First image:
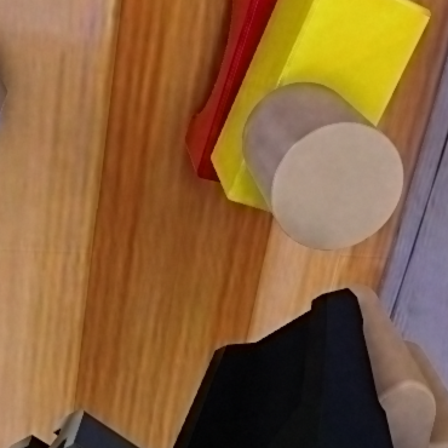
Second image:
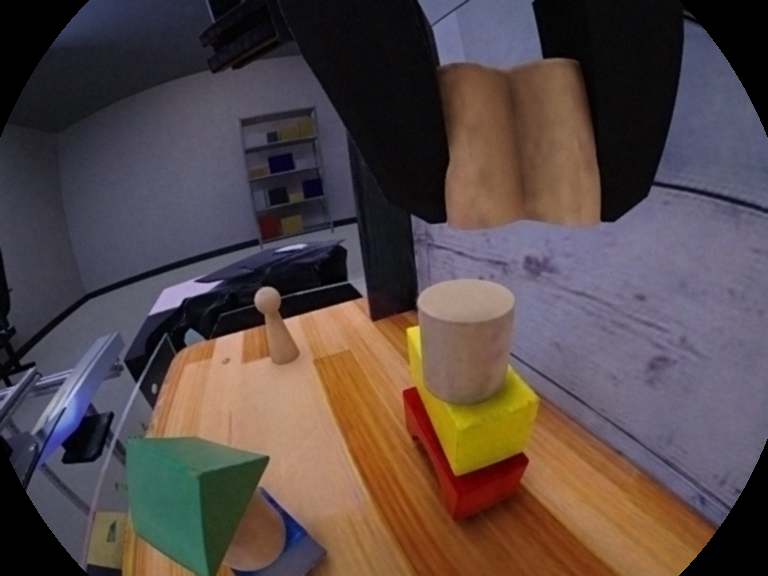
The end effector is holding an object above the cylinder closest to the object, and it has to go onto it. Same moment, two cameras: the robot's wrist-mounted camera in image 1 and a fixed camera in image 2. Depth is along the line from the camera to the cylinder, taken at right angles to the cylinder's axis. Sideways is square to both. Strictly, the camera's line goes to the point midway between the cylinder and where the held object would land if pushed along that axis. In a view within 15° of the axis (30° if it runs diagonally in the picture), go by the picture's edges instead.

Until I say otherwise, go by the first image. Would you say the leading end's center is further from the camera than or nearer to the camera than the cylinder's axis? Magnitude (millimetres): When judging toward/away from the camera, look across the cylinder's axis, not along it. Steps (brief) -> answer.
The first image: leading end at (339, 366), cylinder at (339, 189)
The second image: leading end at (518, 211), cylinder at (466, 296)
Let g be the gap along the axis, d the offset away from the first image's camera, and s the offset to the right in the first image
s ≈ -17.5 mm
In the first image it looks 24.1 mm out along the axis: 0.53 g + 0.84 d + 0.11 s = 24.1
In the second image it looks 15.9 mm out along the axis: 0.91 g - 0.08 d + 0.42 s = 15.9
Solving: g = 26.8 mm, d = 14.1 mm
Final answer: Further, 14.1 mm
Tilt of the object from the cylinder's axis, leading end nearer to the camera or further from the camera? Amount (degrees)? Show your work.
If it were straight, the object would be seen about 44° from end-on
It's seen about 43° from end-on
Its tail end leans 44 - 43 = 1° nearer to the camera, so its leading end points further from the camera
Final answer: Further, 1°
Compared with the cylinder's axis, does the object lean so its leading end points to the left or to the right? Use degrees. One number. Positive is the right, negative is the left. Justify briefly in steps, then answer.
Leading end at (339, 366)
10 mm back along its center line: (356, 406)
If it were straight, that would be at (359, 406)
The difference has a component of 3.1 px to the left
At about 6.25 px/mm, that's 3.1 / 6.25 = 0.5 mm
Its tail end leans asin(0.5 / 10) = 3° that way, so its leading end points to the right
Final answer: 3
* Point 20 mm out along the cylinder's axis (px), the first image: (377, 236)
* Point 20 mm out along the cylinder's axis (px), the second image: (464, 227)
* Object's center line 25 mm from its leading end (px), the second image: (501, 79)
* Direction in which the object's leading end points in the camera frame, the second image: [0.18, 0.90, 0.40]
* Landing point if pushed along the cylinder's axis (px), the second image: (512, 334)
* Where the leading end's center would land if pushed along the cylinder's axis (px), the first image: (297, 283)
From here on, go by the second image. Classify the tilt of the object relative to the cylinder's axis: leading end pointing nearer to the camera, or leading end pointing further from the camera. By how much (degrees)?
Further, 3°
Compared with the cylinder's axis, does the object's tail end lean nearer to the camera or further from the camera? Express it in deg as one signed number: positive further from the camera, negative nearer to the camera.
-3
